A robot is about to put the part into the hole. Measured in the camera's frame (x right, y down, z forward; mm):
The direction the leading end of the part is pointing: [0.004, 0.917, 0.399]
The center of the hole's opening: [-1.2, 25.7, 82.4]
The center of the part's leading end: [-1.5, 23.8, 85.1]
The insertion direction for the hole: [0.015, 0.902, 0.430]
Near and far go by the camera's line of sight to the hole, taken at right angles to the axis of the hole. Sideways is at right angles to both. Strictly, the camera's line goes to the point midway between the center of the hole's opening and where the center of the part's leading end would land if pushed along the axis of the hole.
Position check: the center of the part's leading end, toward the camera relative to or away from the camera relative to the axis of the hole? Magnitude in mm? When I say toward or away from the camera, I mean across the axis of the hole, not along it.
away, 3 mm
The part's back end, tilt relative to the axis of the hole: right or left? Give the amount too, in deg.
right, 1°
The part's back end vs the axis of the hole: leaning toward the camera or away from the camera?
away
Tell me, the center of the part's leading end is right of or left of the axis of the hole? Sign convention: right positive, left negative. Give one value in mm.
0
